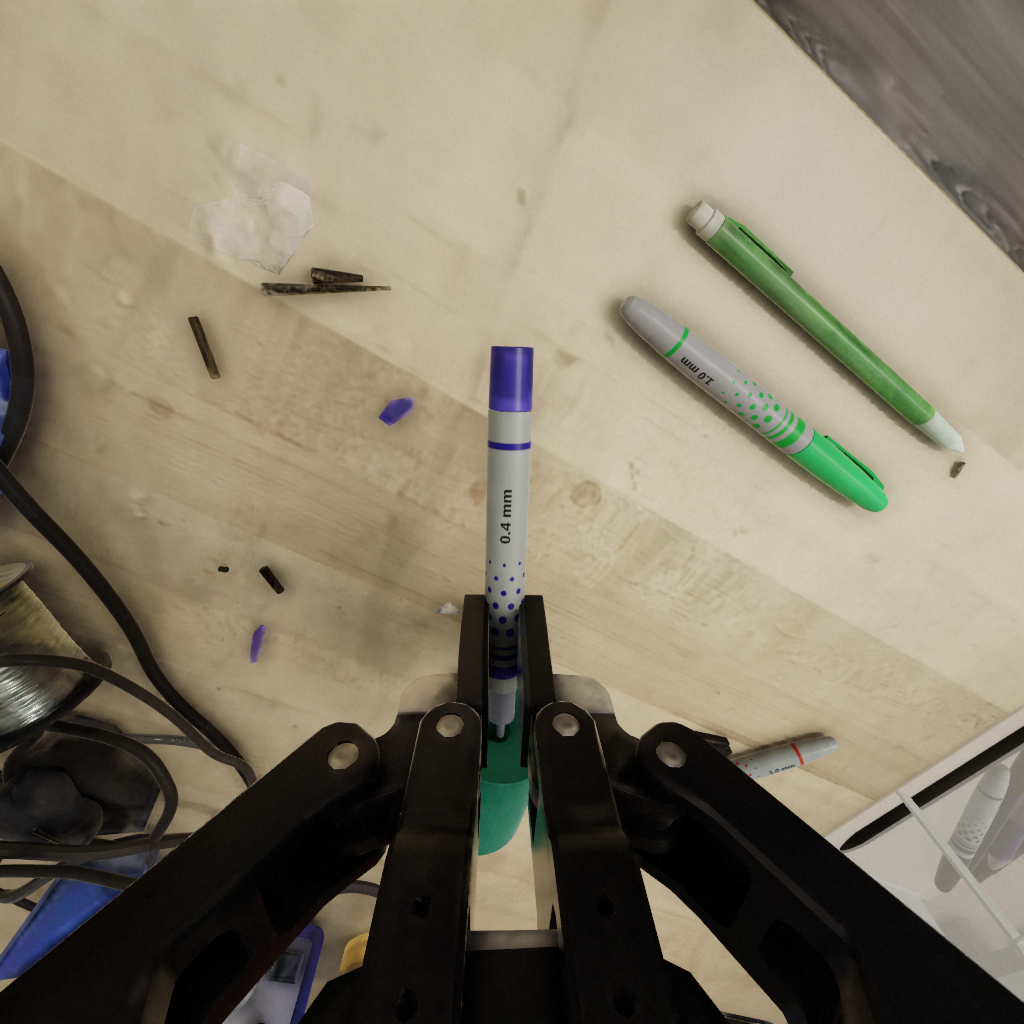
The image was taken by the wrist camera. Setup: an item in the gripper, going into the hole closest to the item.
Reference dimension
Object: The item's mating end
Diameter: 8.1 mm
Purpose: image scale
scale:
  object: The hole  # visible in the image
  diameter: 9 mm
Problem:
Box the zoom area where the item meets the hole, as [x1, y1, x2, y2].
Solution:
[450, 680, 590, 820]
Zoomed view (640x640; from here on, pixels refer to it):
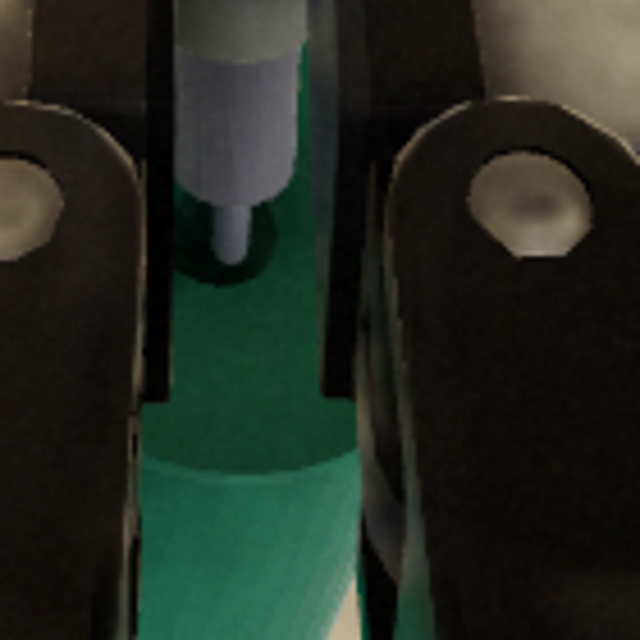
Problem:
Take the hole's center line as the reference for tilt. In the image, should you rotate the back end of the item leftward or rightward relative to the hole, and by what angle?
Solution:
Rightward, 13.3°
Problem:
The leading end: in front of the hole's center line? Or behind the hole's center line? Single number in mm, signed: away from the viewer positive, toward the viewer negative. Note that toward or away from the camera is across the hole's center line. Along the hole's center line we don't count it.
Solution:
-2.6
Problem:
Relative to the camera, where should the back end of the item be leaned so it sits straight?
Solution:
Toward the camera
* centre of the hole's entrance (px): [213, 226]
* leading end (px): [230, 258]
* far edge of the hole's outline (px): [231, 175]
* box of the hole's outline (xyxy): [149, 171, 277, 285]
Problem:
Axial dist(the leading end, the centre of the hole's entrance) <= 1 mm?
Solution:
yes
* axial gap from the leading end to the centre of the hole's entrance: 0.9 mm
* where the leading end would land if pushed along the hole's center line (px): [227, 267]
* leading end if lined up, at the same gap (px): [216, 218]
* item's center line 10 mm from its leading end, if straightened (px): [265, 157]
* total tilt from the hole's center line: 14.0 deg
